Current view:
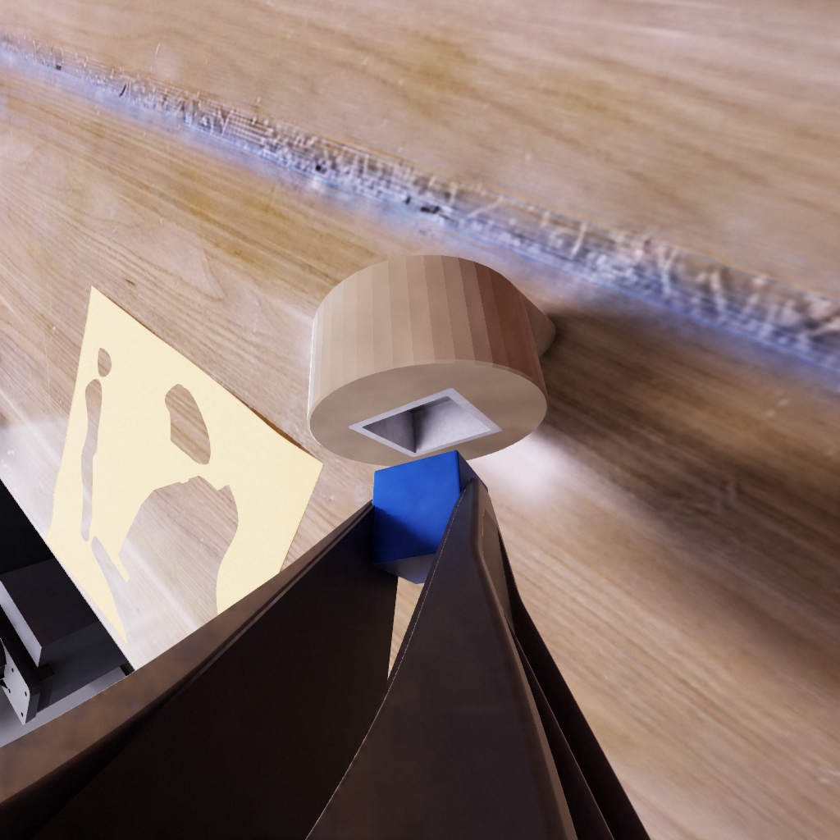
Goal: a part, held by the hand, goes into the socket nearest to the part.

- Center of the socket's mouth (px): (428, 428)
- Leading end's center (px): (433, 479)
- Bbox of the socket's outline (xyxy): [360, 395, 491, 453]
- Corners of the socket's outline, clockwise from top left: (360, 427), (447, 395), (491, 430), (415, 453)
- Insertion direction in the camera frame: [-0.07, -0.90, 0.44]
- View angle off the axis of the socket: 66°
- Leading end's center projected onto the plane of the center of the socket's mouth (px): (429, 435)
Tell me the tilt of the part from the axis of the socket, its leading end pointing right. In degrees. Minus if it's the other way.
3
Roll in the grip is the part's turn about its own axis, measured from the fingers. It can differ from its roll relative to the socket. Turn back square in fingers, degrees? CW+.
+3°
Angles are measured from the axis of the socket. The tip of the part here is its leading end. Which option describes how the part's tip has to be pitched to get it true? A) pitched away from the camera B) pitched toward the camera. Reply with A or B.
B
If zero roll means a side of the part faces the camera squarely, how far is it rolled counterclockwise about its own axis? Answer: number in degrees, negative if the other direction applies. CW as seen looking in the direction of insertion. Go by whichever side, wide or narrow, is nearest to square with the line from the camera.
24
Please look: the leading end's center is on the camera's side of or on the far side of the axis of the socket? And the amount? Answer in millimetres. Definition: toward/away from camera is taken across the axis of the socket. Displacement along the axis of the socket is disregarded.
5.0 mm to the far side
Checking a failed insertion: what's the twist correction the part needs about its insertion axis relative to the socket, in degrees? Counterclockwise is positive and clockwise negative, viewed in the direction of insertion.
7°
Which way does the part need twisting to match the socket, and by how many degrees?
Counterclockwise, 7°
